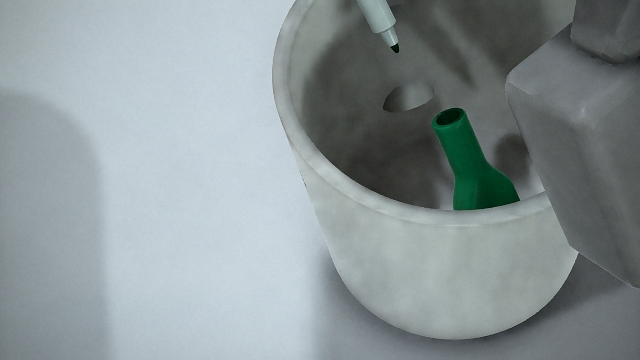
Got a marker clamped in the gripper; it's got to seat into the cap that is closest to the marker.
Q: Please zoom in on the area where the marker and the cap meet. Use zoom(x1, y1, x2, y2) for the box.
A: zoom(300, 10, 560, 270)
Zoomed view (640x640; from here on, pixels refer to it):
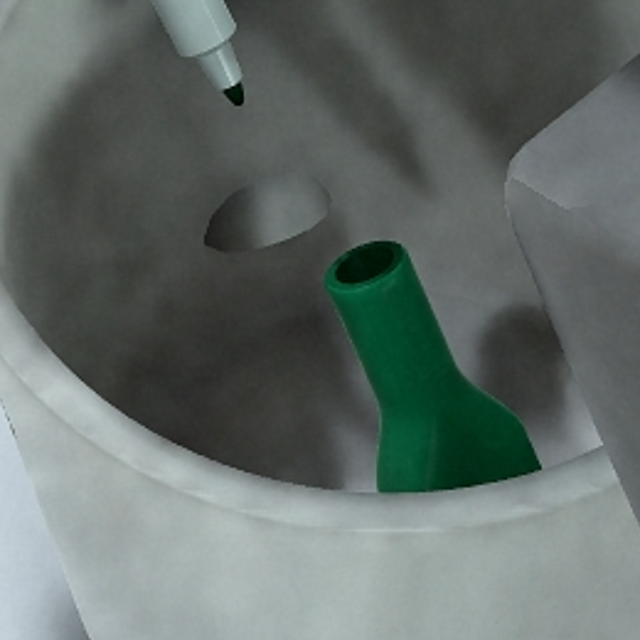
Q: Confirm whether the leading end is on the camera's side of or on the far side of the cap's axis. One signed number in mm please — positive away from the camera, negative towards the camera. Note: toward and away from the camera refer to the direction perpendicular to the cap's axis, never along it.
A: -4.1
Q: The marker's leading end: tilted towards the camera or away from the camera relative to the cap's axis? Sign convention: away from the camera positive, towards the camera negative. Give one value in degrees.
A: -8.0
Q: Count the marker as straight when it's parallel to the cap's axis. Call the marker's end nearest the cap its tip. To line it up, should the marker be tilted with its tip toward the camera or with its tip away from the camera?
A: Tilt it 8.0° with its tip away from the camera.
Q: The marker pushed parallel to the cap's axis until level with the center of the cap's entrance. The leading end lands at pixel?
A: (328, 300)
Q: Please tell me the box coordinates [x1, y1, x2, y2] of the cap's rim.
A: [335, 246, 393, 284]
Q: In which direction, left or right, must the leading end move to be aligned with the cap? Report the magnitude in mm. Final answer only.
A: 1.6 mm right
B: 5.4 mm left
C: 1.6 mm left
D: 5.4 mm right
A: D
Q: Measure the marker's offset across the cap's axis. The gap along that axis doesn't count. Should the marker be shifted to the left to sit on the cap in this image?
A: No
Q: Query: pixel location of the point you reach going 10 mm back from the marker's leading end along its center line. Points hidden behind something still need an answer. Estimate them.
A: (201, 28)
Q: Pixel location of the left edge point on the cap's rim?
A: (335, 278)
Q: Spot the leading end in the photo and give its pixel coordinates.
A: (241, 105)
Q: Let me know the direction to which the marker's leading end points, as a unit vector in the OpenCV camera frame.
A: [0.45, 0.82, 0.36]
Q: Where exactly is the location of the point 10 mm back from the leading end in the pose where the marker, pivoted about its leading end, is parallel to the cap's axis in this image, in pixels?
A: (207, 30)
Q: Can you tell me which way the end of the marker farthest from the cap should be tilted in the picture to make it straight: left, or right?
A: Right
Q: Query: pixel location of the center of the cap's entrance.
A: (364, 265)
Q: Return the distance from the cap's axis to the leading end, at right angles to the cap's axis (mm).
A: 6.8 mm
